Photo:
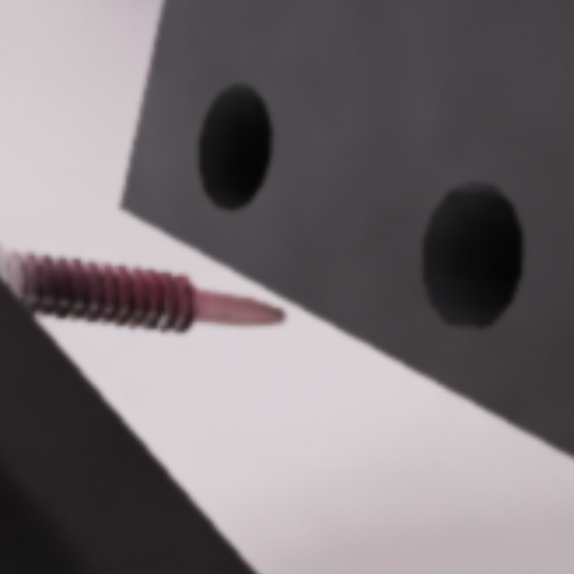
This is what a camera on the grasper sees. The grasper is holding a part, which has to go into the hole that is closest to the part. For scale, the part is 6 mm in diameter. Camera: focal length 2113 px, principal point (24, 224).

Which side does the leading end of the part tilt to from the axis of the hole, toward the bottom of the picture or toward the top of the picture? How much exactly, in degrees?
3° down
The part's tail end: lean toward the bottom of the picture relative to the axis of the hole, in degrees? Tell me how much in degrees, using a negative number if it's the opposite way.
-3
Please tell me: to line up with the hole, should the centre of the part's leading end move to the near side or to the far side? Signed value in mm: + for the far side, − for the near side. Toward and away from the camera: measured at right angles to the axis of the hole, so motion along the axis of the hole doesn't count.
-0.5
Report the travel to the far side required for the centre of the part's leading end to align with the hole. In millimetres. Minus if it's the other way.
-0.5
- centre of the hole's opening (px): (471, 256)
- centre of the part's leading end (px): (285, 317)
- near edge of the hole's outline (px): (524, 258)
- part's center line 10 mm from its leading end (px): (159, 301)
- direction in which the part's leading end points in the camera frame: [0.87, 0.13, 0.47]
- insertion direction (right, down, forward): [0.87, 0.07, 0.49]
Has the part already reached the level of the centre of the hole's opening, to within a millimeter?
no
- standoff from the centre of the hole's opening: 15.3 mm
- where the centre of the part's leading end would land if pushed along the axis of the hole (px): (462, 327)
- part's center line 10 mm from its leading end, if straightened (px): (159, 310)
